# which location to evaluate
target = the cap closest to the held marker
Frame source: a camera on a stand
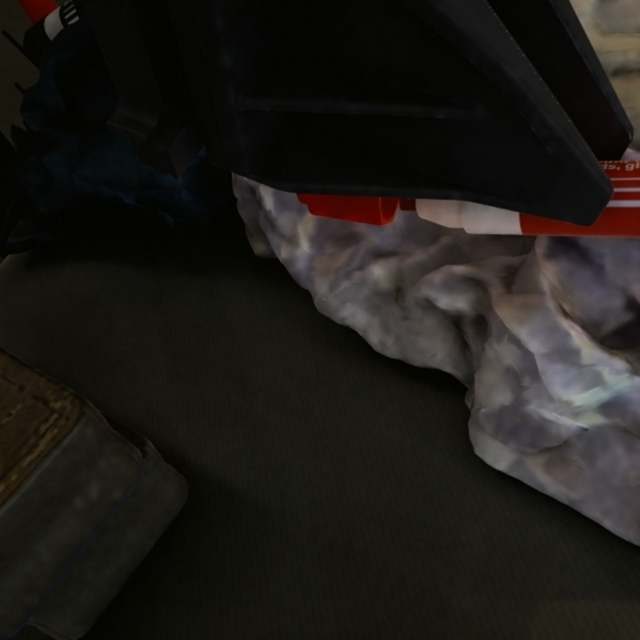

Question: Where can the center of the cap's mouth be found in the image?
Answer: (390, 194)
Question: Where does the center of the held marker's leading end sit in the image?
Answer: (400, 200)
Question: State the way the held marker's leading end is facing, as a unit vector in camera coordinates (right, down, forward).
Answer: [-0.86, -0.09, 0.49]
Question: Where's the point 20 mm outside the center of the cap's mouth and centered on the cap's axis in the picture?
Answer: (463, 202)
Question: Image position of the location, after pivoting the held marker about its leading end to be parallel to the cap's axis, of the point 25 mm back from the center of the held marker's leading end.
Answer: (493, 211)
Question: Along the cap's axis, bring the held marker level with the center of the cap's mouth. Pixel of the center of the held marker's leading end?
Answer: (390, 199)
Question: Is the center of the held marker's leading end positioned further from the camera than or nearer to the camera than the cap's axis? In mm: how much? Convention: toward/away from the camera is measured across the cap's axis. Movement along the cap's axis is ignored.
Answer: further, 0.8 mm
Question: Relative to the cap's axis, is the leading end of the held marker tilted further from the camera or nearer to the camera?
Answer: further
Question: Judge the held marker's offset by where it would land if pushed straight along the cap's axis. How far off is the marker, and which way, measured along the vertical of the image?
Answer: 1.4 mm toward the bottom
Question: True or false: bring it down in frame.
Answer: False
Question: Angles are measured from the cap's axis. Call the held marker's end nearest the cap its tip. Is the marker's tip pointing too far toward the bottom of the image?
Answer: Yes
